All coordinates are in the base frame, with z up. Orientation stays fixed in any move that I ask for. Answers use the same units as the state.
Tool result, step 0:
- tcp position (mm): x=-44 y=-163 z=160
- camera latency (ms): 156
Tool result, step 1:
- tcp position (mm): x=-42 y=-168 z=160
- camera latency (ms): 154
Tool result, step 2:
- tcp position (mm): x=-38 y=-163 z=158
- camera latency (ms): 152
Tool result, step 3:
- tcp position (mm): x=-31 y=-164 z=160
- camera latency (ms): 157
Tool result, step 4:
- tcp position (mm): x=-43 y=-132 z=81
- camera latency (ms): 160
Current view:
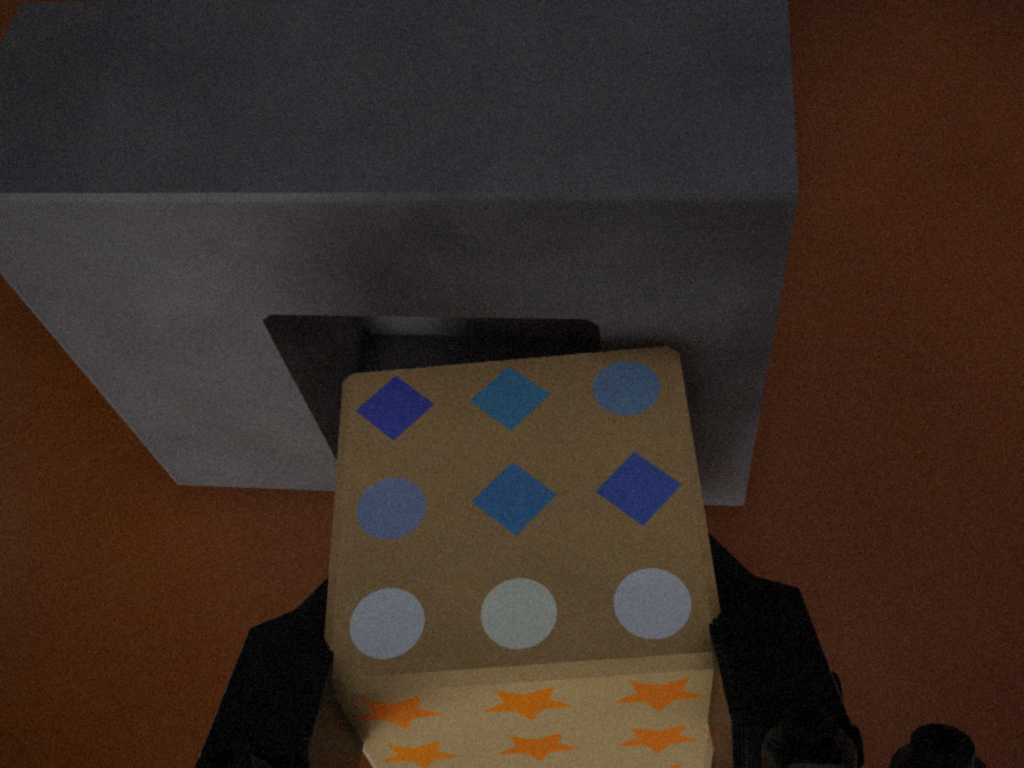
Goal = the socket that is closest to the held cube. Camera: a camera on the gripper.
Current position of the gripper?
x=-43 y=-132 z=81
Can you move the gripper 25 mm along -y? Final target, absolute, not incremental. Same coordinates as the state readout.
x=-43 y=-157 z=81
